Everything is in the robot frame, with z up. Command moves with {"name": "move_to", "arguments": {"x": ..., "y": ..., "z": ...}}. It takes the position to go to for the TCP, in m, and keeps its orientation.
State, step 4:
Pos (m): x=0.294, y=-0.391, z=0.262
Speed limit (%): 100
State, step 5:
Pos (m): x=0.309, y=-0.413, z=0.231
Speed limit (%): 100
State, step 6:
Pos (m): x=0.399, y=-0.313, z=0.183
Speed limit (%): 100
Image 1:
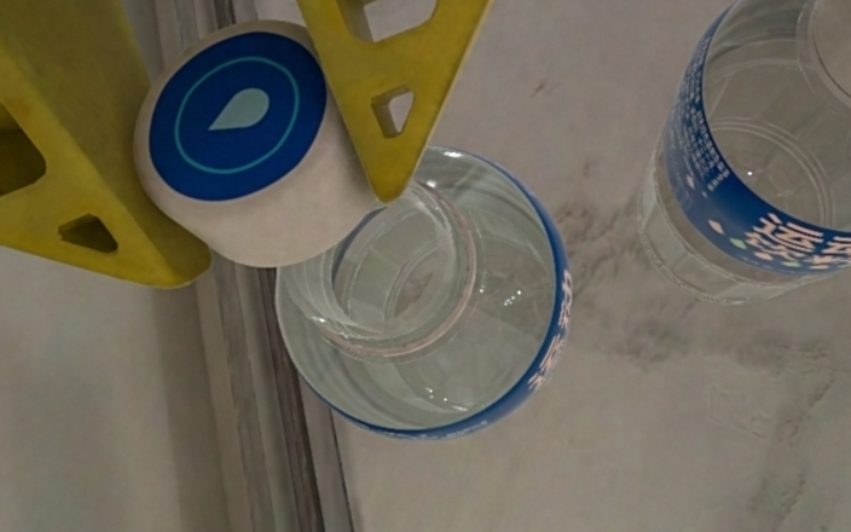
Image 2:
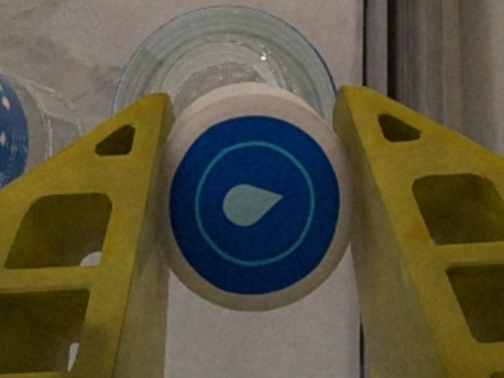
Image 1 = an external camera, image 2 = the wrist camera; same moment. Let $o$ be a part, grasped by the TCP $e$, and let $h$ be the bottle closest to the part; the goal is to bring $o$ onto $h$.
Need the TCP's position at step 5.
x=0.309, y=-0.413, z=0.231

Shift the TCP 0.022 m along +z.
{"name": "move_to", "arguments": {"x": 0.399, "y": -0.313, "z": 0.205}}
